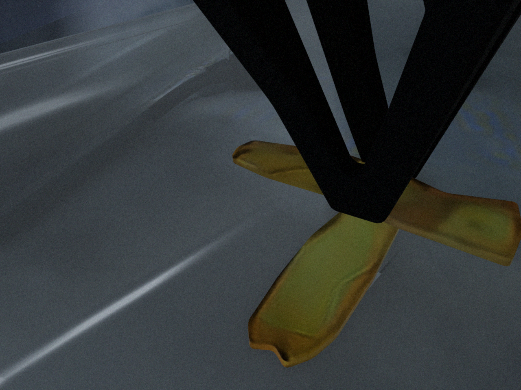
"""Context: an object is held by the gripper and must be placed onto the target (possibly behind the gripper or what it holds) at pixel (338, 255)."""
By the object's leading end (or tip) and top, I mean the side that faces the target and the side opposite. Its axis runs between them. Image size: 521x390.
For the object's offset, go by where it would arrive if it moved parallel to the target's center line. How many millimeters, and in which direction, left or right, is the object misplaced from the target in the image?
4.4 mm, right
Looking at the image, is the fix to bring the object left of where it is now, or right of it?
The fix is to bring it left.
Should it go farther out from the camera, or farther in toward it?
Farther in toward the camera, 4.6 mm.
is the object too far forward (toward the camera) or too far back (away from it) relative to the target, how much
too far back, 4.6 mm
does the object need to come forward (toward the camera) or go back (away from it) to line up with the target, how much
forward, 4.6 mm
